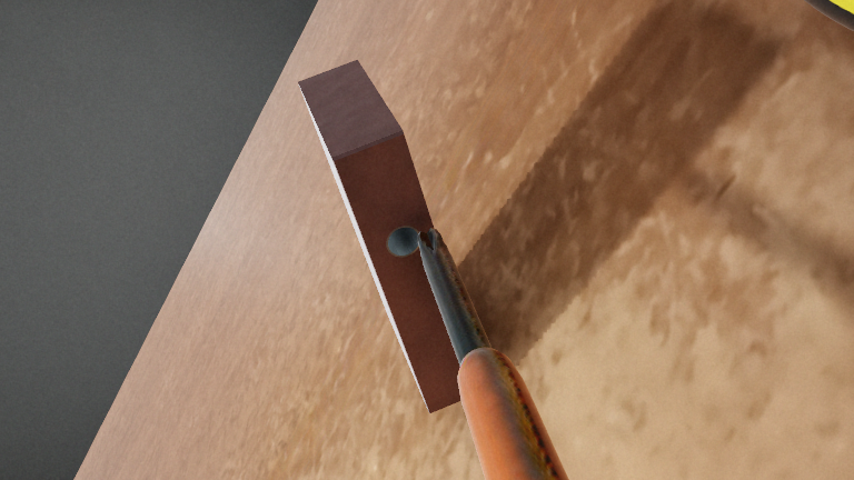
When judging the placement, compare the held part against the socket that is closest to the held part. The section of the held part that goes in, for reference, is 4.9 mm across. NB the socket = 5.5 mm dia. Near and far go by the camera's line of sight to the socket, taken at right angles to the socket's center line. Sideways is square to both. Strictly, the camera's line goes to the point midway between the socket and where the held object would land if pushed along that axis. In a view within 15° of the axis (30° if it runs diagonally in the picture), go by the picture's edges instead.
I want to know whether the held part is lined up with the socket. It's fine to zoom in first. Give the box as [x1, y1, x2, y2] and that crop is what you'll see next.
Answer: [340, 210, 510, 380]
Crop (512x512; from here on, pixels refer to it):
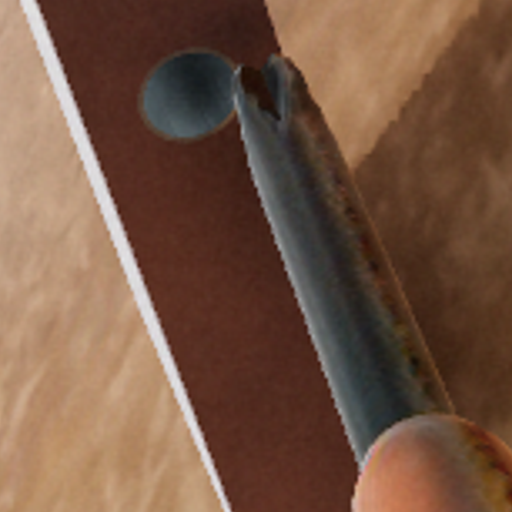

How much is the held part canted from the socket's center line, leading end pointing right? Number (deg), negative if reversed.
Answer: 4

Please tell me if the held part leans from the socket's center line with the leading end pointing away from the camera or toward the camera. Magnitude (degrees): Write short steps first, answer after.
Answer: If it were straight, the held part would be seen about 35° from end-on
It's seen about 30° from end-on
Its back end leans 35 - 30 = 5° toward the camera, so its leading end points away from the camera
Answer: 5° away
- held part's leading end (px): (262, 76)
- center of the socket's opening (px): (191, 95)
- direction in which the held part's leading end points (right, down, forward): [-0.19, -0.47, 0.86]
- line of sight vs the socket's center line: 35°
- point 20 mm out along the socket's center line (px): (294, 298)
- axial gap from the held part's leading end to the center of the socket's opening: 2.1 mm
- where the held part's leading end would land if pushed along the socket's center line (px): (252, 58)
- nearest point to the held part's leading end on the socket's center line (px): (200, 113)
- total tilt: 6°
